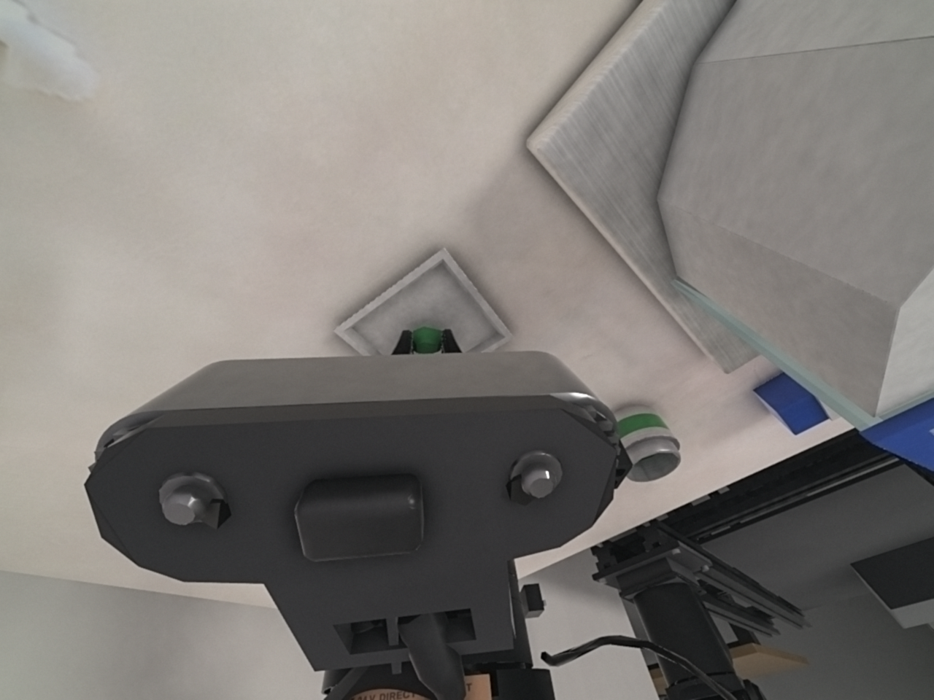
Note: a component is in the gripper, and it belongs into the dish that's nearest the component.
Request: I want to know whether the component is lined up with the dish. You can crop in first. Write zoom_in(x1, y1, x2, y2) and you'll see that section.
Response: zoom_in(260, 200, 520, 460)
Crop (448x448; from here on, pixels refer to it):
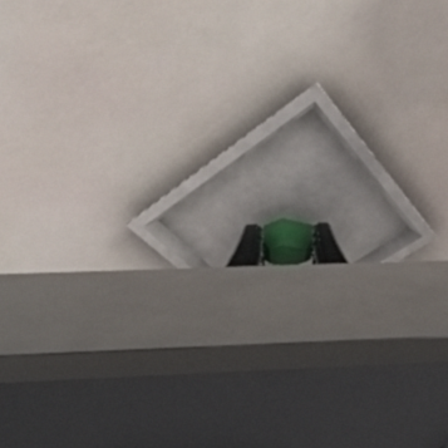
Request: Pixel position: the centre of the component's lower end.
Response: [287, 232]
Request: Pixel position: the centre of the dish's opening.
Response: [287, 231]
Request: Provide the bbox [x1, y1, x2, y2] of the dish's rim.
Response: [143, 102, 421, 330]
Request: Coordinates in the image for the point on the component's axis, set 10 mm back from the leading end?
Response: [287, 250]
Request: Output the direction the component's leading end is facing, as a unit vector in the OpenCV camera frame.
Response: [-0.09, -0.67, 0.74]
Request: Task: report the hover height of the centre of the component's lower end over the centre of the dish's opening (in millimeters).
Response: 4.6 mm
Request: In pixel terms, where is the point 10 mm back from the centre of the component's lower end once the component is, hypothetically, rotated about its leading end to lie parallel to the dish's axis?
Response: [287, 248]
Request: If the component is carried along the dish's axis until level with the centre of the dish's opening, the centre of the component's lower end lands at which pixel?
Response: [287, 224]
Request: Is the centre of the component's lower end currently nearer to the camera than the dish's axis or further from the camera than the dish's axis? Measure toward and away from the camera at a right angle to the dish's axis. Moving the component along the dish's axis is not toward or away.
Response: Nearer
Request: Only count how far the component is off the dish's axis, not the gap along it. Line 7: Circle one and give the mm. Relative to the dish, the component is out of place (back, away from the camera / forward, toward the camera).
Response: Forward, toward the camera, 3.1 mm
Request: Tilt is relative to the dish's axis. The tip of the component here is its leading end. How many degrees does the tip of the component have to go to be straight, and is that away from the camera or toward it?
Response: 5°, away from the camera
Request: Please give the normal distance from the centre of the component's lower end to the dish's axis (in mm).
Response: 3.1 mm
